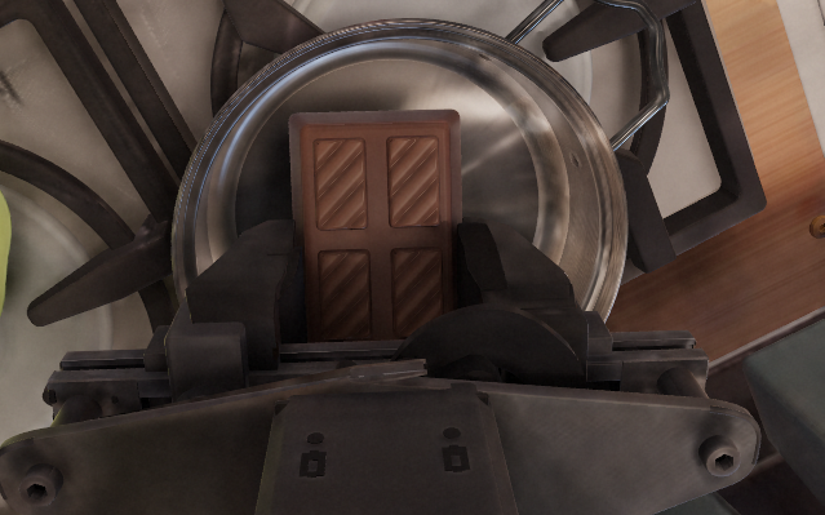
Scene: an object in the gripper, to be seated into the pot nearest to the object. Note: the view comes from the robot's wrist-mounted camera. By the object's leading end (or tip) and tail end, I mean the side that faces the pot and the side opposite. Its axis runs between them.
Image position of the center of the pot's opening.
(408, 255)
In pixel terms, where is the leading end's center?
(380, 283)
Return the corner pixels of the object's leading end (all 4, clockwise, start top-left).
(288, 113), (459, 108), (466, 445), (303, 451)
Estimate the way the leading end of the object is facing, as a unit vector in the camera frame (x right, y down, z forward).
[-0.04, -0.13, 0.99]
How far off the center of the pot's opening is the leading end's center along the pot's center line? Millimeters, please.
13.1 mm
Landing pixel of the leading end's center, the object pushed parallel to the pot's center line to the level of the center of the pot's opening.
(373, 261)
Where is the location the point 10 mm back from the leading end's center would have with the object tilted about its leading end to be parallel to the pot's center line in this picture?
(385, 302)
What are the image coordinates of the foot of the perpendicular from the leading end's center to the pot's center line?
(416, 276)
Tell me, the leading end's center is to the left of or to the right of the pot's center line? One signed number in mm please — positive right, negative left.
-7.4
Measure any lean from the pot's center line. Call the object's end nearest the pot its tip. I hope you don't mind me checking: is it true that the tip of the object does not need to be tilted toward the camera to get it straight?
No
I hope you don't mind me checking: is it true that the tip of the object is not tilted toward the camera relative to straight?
Yes
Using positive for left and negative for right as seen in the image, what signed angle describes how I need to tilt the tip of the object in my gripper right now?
2°
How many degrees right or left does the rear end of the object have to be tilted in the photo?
2° right.
